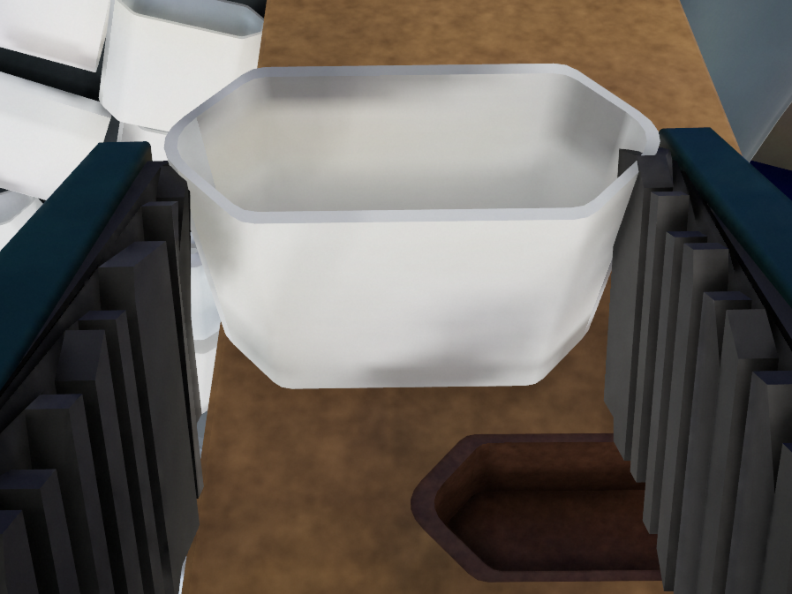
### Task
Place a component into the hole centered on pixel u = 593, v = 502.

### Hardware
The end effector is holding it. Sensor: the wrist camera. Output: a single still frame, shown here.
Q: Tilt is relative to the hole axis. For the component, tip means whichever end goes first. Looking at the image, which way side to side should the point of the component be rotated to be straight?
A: Right

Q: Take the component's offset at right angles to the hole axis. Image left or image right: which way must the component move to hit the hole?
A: Image right

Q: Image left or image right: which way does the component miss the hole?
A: Image left

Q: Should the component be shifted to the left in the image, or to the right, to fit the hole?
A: It should be shifted to the right.

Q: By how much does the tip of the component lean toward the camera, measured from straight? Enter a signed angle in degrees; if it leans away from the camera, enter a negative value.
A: -14°

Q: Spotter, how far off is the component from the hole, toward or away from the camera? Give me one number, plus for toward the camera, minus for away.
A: +6.8 mm
